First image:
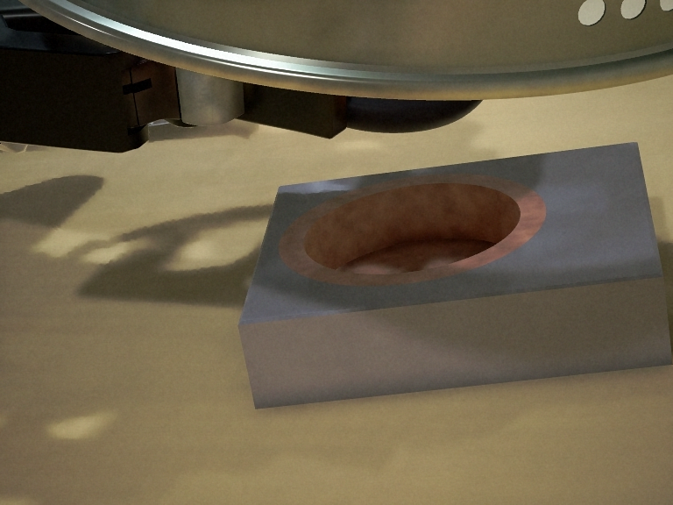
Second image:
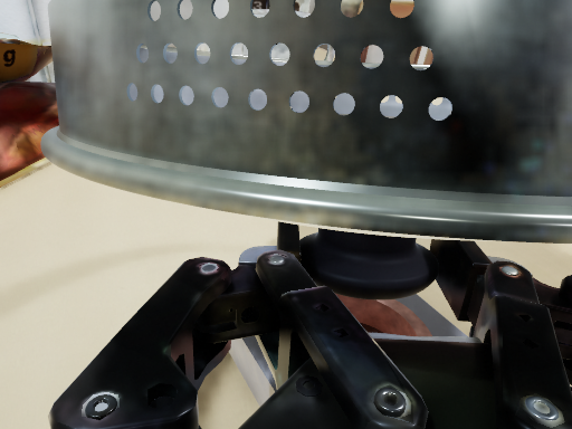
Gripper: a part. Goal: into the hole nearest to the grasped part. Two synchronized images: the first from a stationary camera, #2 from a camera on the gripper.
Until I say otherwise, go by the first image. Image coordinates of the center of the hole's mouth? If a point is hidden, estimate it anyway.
(411, 226)
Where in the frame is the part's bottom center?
(384, 94)
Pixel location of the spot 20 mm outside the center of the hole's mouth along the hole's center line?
(399, 156)
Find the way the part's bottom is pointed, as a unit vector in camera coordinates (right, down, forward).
[-0.04, 0.85, 0.52]
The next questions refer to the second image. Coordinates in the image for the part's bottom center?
(362, 274)
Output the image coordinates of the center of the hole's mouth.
(352, 338)
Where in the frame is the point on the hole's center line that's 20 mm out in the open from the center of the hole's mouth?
(358, 303)
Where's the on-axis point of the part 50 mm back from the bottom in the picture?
(375, 143)
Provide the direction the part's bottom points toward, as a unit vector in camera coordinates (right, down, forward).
[-0.04, 0.96, 0.28]
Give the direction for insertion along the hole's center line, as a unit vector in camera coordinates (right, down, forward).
[-0.04, 0.86, 0.50]
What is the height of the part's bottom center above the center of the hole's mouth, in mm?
36.6 mm
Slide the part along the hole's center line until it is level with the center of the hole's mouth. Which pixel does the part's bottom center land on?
(351, 342)
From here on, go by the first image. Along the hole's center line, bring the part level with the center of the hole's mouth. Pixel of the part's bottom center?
(405, 224)
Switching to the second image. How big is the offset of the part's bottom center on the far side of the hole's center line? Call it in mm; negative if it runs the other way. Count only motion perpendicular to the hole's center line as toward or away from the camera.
-2.5
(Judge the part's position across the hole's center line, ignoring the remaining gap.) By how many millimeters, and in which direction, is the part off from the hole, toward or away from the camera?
2.5 mm toward the camera
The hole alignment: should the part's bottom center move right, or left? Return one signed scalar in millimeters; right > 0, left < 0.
0.3
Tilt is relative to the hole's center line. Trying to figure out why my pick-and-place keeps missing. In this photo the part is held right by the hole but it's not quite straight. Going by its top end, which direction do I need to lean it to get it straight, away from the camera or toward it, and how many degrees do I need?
Toward the camera, 14°
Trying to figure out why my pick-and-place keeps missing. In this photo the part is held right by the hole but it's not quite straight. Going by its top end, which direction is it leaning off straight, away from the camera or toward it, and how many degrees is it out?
Away from the camera, 14°
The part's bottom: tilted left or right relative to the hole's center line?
right
